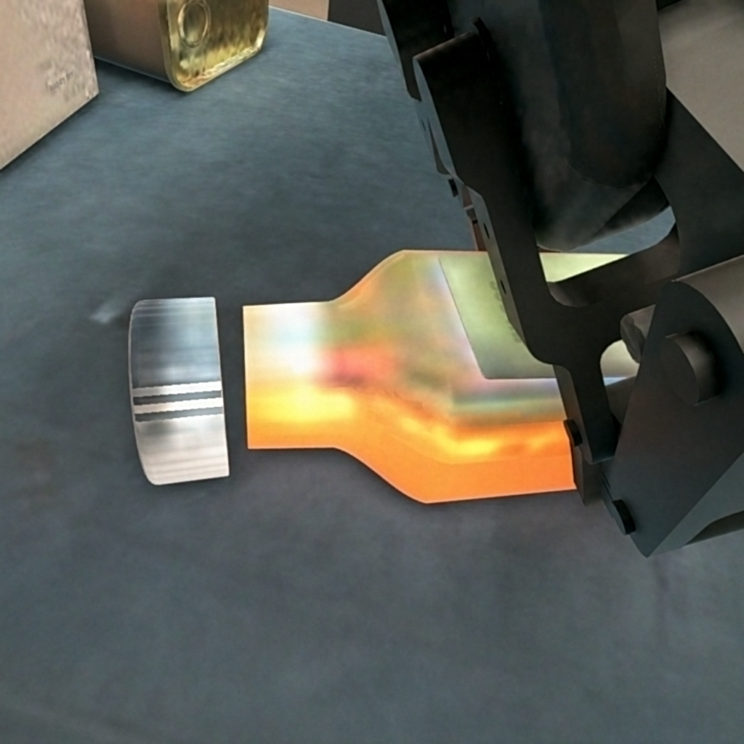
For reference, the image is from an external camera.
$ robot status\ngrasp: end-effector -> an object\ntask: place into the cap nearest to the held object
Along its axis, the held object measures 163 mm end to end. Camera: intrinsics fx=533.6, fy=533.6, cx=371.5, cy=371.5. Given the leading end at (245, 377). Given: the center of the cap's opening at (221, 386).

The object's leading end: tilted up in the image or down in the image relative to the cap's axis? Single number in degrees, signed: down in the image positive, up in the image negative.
-3

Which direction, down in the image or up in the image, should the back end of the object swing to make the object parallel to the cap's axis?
Up

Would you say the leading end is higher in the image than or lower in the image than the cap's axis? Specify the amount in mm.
Higher, 1.6 mm

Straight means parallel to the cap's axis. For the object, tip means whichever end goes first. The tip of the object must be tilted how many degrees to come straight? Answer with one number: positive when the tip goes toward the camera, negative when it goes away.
+2°

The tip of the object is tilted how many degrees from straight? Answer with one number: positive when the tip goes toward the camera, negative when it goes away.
-2°

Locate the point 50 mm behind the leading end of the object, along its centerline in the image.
(446, 370)

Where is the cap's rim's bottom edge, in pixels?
(228, 467)

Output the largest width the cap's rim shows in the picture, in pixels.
163 px

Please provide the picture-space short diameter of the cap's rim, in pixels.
2 px

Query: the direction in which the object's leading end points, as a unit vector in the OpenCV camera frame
[-0.97, 0.03, -0.23]

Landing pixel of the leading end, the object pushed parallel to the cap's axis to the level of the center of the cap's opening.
(221, 379)
